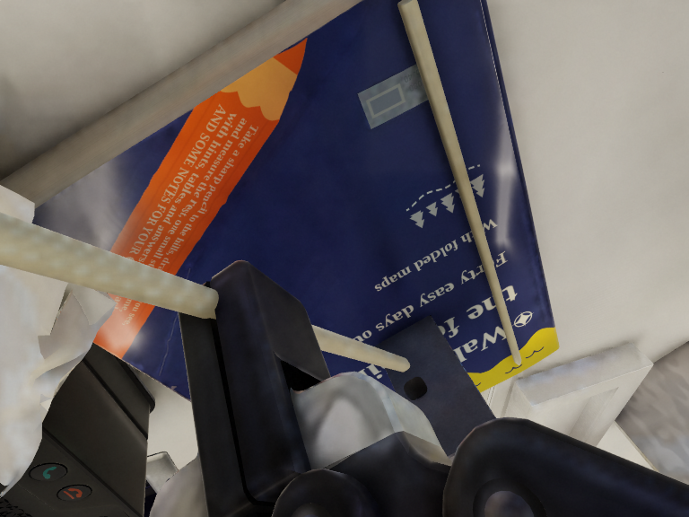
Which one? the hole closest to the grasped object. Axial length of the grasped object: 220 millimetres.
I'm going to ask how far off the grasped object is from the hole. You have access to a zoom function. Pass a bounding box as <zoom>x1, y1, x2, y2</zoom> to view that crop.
<zoom>370, 300, 490, 420</zoom>
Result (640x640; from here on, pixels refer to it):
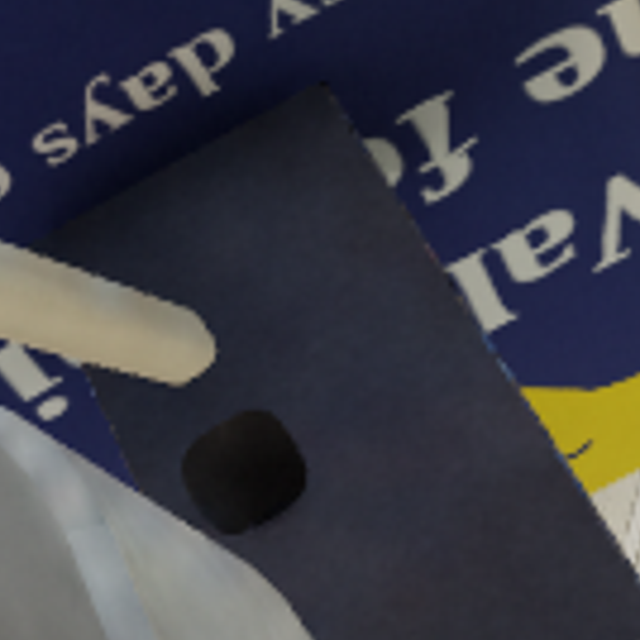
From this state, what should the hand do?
Swing the grasped object's tail end 23.4° up in the image, pivoting on its leading end. Then guide it straight in.
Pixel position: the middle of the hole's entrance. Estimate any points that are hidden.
(243,471)
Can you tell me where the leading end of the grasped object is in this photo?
(180,346)
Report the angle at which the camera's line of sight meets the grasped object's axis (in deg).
14.3°
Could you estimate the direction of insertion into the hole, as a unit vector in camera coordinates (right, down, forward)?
[0.41, 0.63, 0.66]
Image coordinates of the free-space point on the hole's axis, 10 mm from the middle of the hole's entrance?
(206,419)
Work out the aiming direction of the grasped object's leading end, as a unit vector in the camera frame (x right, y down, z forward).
[0.36, 0.29, 0.89]
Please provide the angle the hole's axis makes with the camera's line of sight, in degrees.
29.9°
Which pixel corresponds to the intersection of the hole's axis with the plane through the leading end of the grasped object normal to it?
(167,361)
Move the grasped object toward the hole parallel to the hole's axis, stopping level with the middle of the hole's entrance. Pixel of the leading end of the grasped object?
(255,456)
